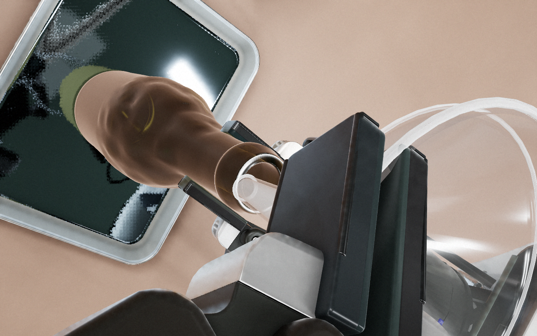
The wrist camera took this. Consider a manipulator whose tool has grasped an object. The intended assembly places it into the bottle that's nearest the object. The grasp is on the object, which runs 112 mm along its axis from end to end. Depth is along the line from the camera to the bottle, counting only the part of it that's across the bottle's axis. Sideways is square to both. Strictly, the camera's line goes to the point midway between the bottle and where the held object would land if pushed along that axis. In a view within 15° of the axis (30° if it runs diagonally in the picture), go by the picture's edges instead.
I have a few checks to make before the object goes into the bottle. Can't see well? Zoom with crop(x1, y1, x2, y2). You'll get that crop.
crop(190, 120, 330, 260)
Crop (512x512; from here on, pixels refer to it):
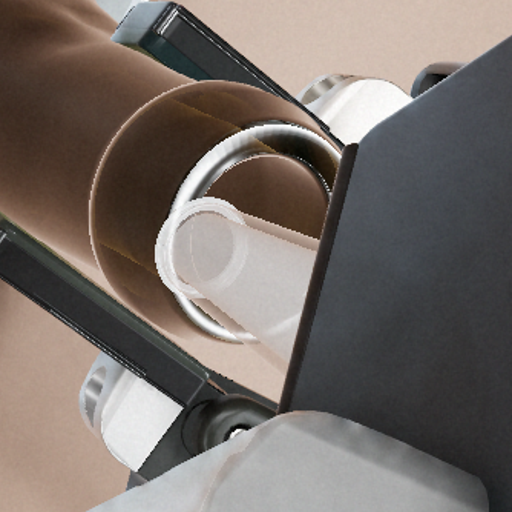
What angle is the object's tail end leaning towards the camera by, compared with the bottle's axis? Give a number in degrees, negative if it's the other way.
-1.0
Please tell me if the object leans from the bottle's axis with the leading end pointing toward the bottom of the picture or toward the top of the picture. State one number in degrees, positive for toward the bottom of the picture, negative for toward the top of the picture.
-0.2
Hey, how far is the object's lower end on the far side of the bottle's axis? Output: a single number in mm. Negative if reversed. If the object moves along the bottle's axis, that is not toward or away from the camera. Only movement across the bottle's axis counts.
-9
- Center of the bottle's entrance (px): (266, 235)
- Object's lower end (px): (199, 246)
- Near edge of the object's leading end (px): (159, 225)
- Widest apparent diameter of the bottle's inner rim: 165 px
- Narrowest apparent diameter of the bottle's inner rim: 137 px
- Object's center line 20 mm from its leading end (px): (284, 295)
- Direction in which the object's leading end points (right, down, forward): [-0.50, -0.23, 0.83]
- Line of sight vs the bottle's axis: 32.8°
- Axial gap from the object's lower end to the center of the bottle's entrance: 2 mm
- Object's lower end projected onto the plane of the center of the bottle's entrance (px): (191, 242)
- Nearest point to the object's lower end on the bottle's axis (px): (274, 239)
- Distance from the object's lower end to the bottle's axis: 10 mm
